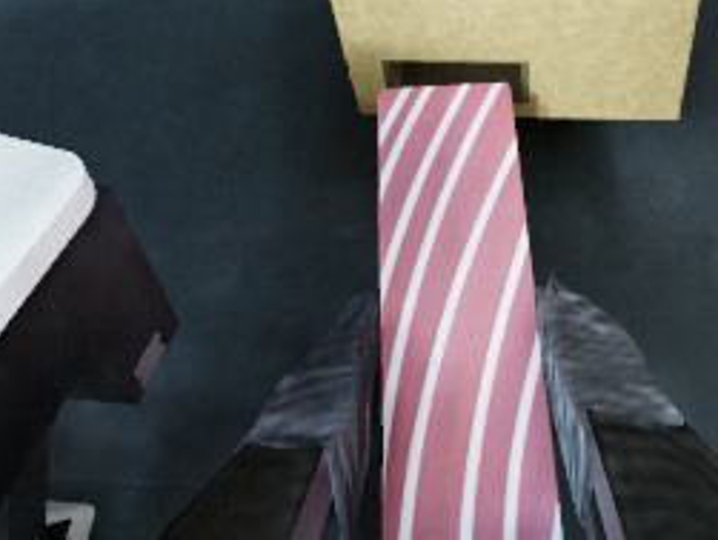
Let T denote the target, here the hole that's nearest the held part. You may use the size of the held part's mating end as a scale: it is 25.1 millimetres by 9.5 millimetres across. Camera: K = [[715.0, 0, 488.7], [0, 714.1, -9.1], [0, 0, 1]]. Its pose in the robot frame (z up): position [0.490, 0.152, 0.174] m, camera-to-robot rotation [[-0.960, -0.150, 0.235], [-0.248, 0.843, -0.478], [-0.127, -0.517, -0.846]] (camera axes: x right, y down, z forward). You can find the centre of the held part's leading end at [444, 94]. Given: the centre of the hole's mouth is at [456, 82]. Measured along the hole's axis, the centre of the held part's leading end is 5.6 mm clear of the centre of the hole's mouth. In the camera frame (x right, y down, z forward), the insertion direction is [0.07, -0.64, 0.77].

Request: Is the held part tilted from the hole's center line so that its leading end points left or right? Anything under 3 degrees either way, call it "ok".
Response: left

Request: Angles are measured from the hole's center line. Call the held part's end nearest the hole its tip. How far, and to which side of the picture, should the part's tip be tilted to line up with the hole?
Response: 11° to the right

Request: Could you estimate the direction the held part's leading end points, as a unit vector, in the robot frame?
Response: [0.35, -0.94, -0.05]

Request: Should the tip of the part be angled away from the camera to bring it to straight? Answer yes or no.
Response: yes

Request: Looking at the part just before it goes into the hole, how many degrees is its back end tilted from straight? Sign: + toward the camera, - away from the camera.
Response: -14°

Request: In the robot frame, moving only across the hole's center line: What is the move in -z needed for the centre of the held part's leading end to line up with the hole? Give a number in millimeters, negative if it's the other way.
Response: 2.3

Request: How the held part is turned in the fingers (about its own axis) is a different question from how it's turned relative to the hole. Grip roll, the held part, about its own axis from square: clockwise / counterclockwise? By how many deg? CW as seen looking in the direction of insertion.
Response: clockwise, 3 degrees

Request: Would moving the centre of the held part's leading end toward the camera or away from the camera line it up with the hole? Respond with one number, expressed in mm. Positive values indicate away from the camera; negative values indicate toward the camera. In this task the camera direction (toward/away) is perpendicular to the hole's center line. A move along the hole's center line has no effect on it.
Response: 2.0

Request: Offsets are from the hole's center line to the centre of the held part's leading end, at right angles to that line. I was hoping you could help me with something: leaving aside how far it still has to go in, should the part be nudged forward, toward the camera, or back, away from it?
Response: back

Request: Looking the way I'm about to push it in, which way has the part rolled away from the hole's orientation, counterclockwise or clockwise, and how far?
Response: Clockwise, 4°.

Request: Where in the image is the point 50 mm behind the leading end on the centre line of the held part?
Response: [463, 382]

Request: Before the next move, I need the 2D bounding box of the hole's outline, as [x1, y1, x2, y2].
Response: [388, 62, 522, 101]

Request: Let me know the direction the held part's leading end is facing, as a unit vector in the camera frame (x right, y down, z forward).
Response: [-0.09, -0.81, 0.57]

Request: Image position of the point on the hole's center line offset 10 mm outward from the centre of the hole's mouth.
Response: [451, 120]

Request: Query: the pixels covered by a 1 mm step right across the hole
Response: 4.9

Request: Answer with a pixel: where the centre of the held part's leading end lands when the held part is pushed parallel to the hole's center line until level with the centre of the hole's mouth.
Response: [448, 73]

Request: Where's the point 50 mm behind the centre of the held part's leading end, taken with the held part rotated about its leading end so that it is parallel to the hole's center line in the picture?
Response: [402, 357]
